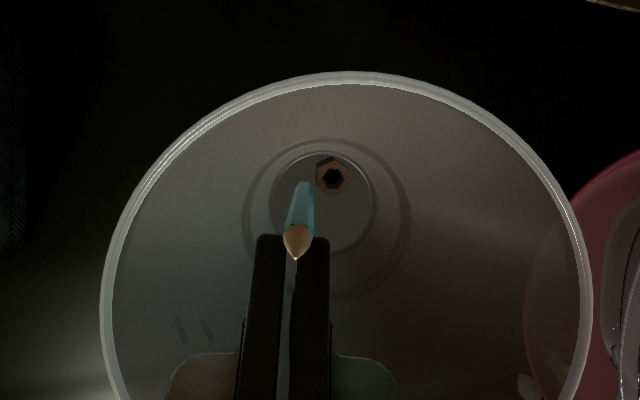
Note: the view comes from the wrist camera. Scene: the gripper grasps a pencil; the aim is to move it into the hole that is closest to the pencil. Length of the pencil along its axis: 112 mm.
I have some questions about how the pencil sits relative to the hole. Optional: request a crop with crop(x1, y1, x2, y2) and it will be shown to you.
crop(220, 120, 360, 260)
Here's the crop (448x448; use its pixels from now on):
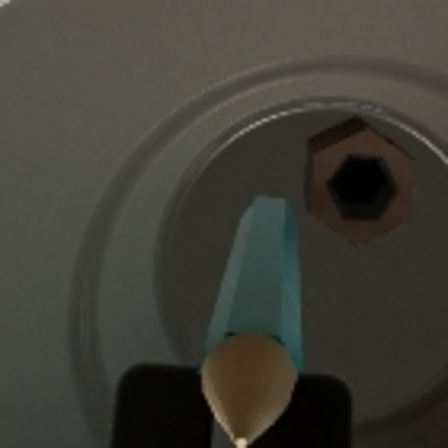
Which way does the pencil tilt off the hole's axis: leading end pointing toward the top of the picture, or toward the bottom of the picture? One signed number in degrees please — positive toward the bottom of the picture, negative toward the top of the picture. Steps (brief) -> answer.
Leading end at (269, 221)
50 mm back along its center line: (266, 295)
If it were straight, that would be at (266, 282)
The difference has a component of 12.6 px toward the bottom of the picture
At about 10.36 px/mm, that's 12.6 / 10.36 = 1.2 mm
Its back end leans asin(1.2 / 50) = 1° that way, so its leading end points toward the top of the picture
Final answer: -1
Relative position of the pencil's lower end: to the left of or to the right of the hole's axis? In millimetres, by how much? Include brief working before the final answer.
Leading end at (269, 221), hole at (362, 187)
Gap along the axis ≈ 31.9 mm
Pushed straight in, it lands at (269, 196)
Its miss has a component of 92.8 px to the left
Scale that way ≈ 6.83 px/mm
Offset = 92.8 / 6.83 = 13.6 mm
Final answer: left, 13.6 mm
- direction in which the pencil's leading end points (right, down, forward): [-0.03, -0.16, 0.99]
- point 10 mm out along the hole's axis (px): (366, 194)
